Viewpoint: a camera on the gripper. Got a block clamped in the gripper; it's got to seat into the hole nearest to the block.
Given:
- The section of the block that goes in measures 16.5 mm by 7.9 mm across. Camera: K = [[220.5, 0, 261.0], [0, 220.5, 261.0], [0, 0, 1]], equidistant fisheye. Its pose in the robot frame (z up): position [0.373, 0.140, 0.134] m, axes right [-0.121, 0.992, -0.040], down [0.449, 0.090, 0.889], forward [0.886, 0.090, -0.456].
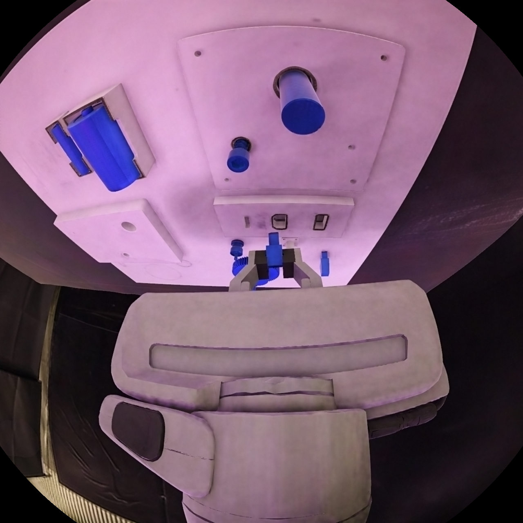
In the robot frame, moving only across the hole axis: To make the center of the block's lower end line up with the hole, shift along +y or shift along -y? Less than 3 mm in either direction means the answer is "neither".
+y
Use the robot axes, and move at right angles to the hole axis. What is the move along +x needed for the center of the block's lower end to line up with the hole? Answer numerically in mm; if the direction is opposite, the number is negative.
6
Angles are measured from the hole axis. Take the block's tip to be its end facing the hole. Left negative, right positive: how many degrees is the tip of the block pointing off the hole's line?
-4°
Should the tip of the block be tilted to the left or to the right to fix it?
The tip should be tilted to the right.
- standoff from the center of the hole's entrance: 18 mm
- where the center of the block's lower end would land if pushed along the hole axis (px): [274, 217]
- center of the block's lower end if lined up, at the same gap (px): [279, 239]
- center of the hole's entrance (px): [279, 222]
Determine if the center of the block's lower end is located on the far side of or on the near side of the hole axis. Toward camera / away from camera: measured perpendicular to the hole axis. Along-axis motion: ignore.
near side
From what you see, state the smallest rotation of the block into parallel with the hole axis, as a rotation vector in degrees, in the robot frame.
[7, -19, 0]
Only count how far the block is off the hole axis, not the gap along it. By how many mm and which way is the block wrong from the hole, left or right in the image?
5 mm left
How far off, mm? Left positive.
5 mm
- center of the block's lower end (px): [274, 234]
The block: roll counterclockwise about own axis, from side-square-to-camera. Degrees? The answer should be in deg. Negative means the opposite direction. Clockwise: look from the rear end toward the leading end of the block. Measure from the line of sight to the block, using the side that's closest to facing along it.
3
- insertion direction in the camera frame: [0.04, -0.89, 0.46]
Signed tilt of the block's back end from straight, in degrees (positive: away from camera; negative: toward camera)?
+20°
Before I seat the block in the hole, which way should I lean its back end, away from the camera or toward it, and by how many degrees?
Toward the camera, by 20 degrees.
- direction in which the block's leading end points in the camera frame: [-0.04, -0.99, 0.12]
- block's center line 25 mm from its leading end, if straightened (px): [273, 262]
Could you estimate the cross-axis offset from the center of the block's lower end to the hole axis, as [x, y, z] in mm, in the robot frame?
[6.0, 5.9, 0.0]
